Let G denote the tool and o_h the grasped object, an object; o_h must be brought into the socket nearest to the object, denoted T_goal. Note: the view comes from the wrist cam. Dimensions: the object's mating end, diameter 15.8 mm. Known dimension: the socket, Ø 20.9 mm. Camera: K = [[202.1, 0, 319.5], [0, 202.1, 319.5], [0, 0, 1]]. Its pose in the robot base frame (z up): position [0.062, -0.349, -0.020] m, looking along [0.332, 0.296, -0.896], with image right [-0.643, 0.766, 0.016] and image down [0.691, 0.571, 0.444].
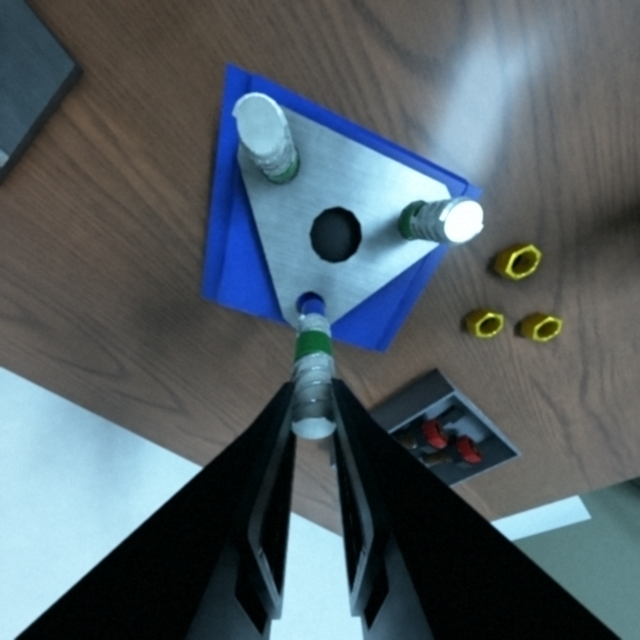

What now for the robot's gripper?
Tilt the object's rear end 9.1° towards the camera, pivoting on its leading end. Shift the object 2.4 mm left and 3.5 mm away from the camera. Then push it straight in.

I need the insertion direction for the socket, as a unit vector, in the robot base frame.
[0.00, 0.00, -1.00]

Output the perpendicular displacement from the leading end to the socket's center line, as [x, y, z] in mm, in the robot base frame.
[4.2, 0.1, 0.0]

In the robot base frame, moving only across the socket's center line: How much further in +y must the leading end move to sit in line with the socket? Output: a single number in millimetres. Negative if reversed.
0.1
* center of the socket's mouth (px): [310, 305]
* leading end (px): [313, 306]
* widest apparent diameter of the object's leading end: 20 px
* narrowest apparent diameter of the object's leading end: 17 px
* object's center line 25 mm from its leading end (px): [313, 328]
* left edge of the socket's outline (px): [295, 304]
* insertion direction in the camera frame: [-0.02, -0.44, 0.90]
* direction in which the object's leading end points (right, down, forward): [-0.02, -0.58, 0.81]
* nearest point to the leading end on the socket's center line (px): [310, 310]
